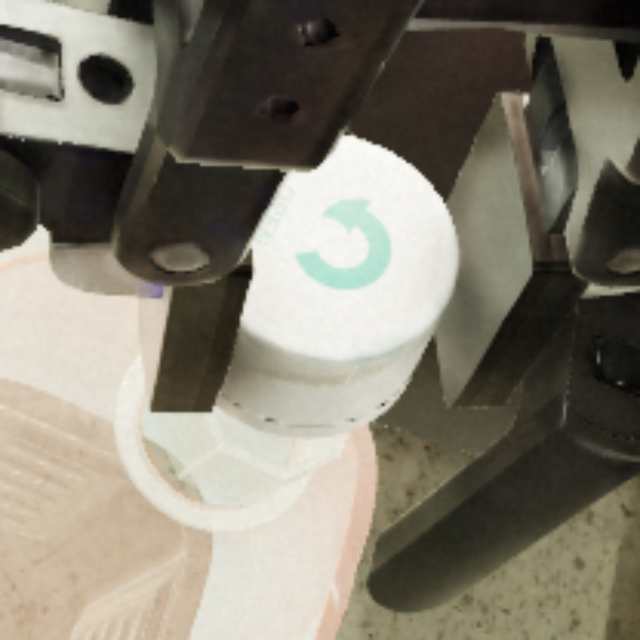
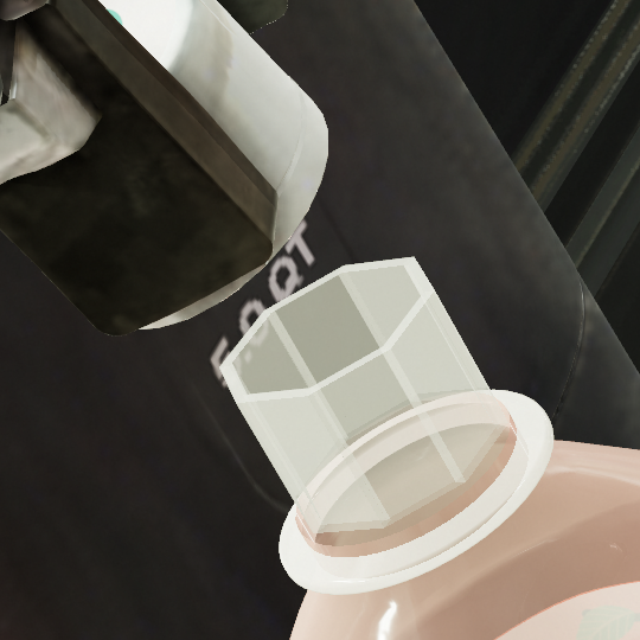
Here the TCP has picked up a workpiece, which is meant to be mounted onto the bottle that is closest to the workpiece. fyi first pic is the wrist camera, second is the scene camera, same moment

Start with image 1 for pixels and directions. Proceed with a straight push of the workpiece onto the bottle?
No. Swing the workpiece's tail end 13.9° to the right and 6.0° toward the bottom of the picture, pivoting on its leading end. Move the workpiece 0.57 cm to the right and 0.23 cm toward the bottom of the picture. Then guide it straight on.
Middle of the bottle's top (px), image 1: (279, 391)
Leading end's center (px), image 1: (297, 326)
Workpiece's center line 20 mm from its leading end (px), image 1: (324, 251)
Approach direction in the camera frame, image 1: [-0.27, 0.21, 0.94]
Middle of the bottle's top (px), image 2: (326, 328)
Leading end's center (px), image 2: (207, 208)
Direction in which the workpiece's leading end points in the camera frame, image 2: [0.54, 0.61, 0.58]
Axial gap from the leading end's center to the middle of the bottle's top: 2.02 cm
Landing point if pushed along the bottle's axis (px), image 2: (298, 364)
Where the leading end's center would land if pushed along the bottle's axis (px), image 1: (240, 371)
